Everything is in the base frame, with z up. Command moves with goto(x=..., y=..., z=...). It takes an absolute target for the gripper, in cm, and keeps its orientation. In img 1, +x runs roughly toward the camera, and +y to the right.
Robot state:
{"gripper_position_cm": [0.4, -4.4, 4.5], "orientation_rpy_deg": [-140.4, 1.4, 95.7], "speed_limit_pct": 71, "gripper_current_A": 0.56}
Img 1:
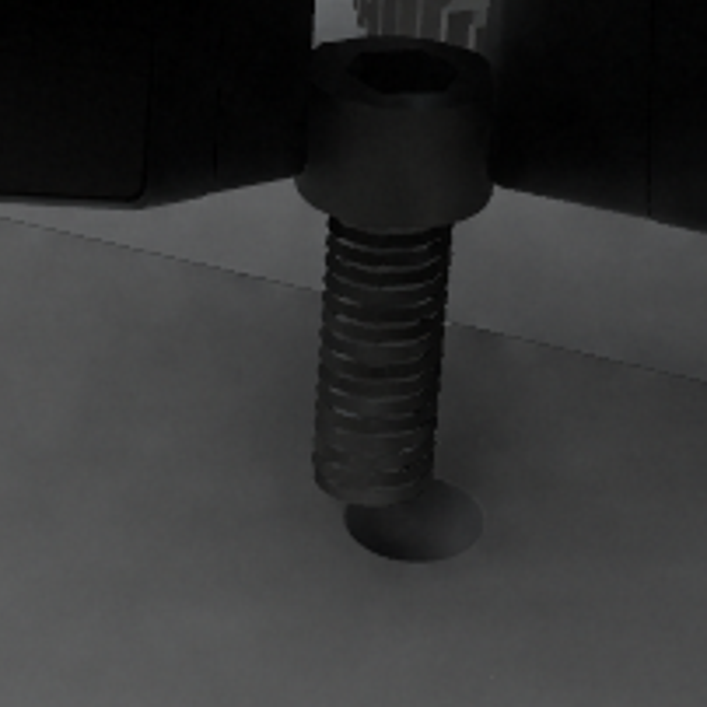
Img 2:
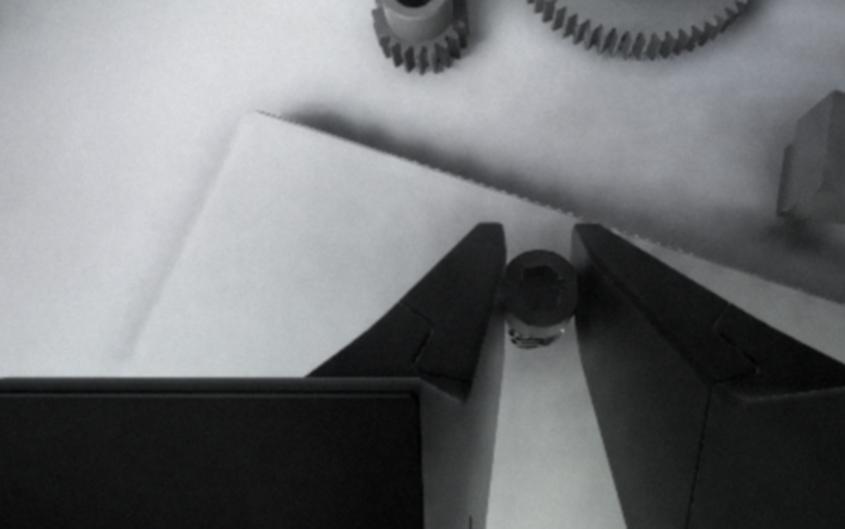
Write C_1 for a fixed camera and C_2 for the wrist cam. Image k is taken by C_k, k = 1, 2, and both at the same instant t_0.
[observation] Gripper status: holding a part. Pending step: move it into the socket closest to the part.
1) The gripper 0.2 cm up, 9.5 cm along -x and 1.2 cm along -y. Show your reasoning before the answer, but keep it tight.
Now at [0.4, -4.4, 4.5]
Move by [-9.5, -1.2, 0.2]
x: 0.4 - 9.5 = -9.1
y: -4.4 - 1.2 = -5.6
z: 4.5 + 0.2 = 4.7
Answer: goto(x=-9.1, y=-5.6, z=4.7)
